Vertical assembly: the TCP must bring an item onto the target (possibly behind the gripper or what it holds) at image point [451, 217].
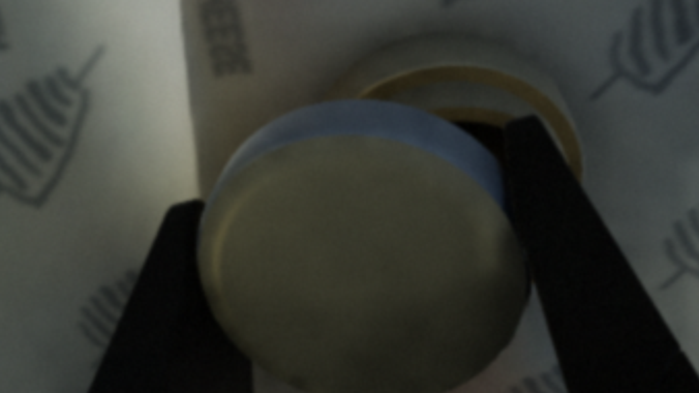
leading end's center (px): (368, 243)
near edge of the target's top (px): (439, 107)
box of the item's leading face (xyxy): [212, 96, 531, 367]
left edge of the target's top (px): (327, 235)
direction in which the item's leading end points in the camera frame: [0.14, -0.53, 0.84]
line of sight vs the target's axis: 36°
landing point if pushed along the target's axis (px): (364, 196)
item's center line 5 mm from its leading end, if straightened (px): (370, 268)

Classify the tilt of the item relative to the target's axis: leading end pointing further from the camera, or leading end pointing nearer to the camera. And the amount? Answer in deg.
further, 4°

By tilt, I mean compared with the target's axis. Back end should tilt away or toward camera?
away

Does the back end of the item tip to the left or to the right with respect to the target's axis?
left

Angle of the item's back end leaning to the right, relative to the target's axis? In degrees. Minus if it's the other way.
-9

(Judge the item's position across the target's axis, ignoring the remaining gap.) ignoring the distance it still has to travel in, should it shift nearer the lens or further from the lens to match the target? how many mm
further from the lens, 5.5 mm

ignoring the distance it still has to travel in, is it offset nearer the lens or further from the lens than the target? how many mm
nearer the lens, 5.5 mm
